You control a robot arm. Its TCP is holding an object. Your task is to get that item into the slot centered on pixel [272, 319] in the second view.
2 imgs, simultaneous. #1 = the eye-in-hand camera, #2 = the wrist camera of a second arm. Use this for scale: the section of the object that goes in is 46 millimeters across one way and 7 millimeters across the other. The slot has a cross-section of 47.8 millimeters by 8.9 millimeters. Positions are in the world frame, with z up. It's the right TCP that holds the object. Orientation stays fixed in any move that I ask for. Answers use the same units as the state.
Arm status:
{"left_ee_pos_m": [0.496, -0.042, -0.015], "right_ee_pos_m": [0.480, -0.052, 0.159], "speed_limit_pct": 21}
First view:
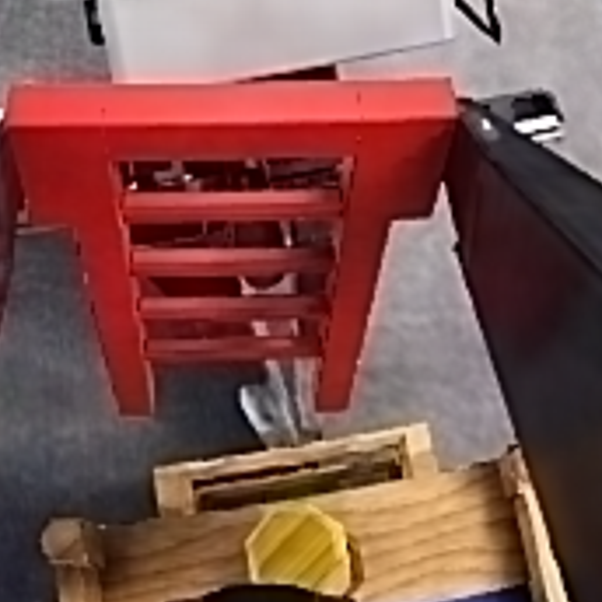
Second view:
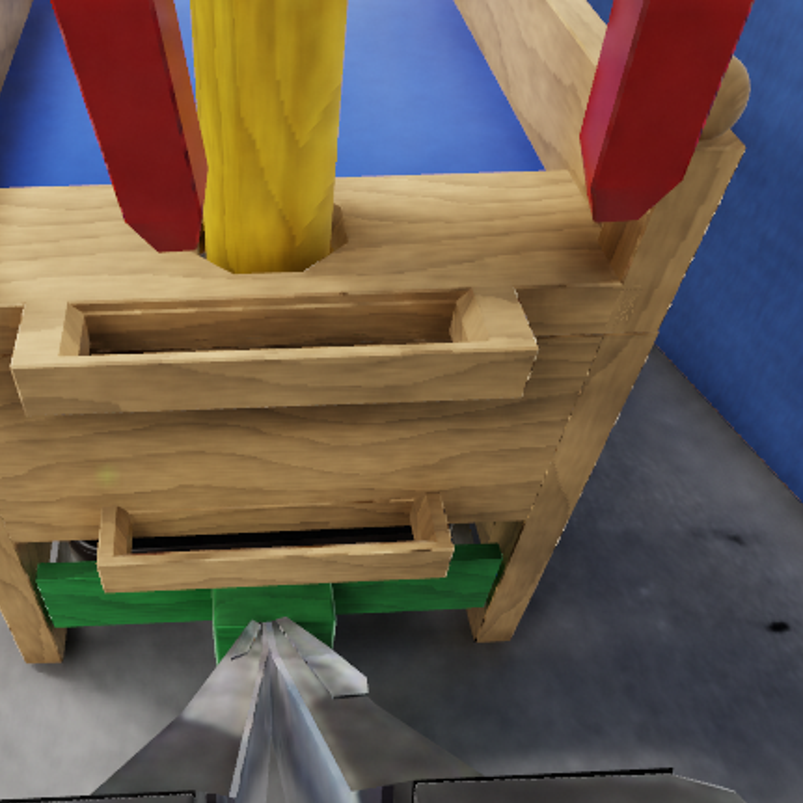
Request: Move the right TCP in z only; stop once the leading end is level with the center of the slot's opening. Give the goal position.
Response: [0.480, -0.052, 0.139]
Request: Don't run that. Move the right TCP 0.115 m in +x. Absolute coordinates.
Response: [0.595, -0.052, 0.159]
